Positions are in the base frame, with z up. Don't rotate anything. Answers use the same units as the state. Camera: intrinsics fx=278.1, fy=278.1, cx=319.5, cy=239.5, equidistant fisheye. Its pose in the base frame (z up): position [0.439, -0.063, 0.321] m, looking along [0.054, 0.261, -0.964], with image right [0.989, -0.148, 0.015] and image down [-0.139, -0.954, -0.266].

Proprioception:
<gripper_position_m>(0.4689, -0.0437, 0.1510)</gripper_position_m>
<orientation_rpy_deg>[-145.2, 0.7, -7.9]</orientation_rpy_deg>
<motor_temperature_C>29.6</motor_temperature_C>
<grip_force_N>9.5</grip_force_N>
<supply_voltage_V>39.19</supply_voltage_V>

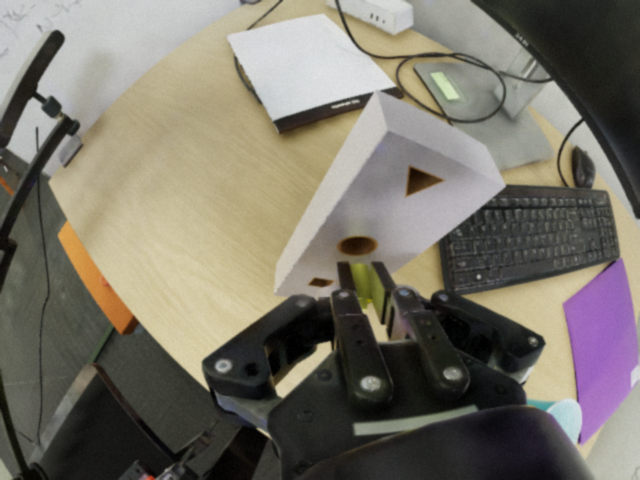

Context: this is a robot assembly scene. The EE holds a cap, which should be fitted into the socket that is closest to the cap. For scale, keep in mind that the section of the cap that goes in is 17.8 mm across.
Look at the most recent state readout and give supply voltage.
39.19 V
